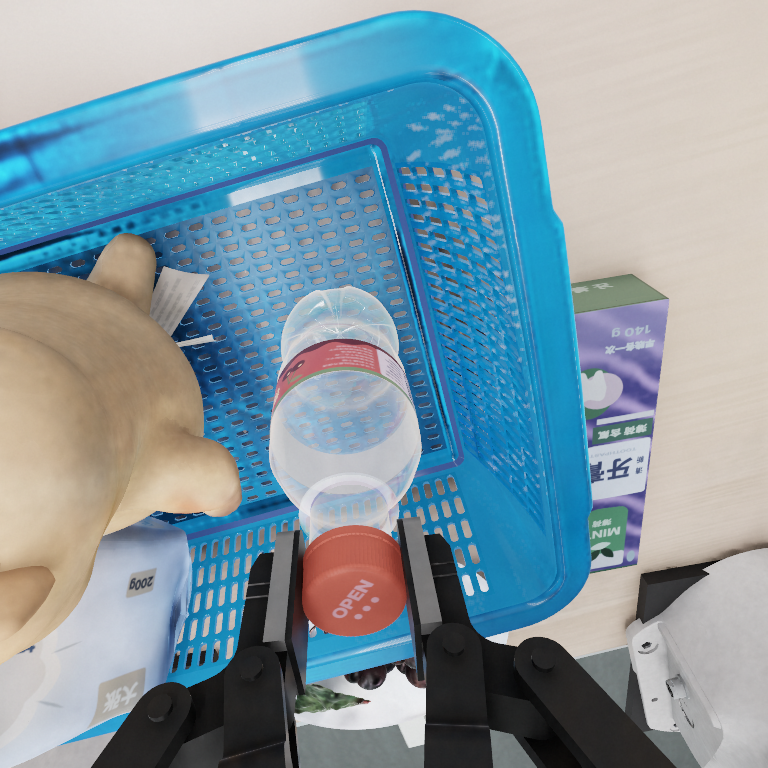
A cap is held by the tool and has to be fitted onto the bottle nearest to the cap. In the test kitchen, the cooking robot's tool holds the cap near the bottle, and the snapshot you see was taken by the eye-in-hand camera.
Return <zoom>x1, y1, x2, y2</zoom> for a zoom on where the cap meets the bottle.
<zoom>190, 410, 430, 650</zoom>
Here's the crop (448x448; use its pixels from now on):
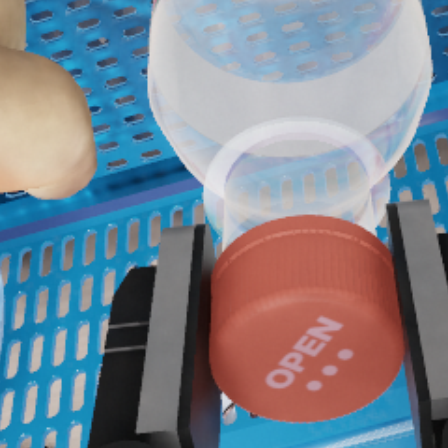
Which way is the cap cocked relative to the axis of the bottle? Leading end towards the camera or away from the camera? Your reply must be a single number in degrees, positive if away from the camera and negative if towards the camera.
-1
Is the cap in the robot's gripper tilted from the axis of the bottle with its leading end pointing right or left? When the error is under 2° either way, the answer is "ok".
ok
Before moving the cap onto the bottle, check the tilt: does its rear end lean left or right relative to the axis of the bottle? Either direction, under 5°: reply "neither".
neither
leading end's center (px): (304, 283)
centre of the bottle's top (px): (297, 196)
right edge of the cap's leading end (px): (397, 277)
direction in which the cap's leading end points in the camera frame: [-0.08, -0.49, 0.87]
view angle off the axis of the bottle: 42°
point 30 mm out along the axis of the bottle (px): (305, 337)
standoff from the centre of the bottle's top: 19.5 mm
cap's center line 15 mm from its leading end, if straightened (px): (309, 363)
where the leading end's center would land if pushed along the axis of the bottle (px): (299, 197)
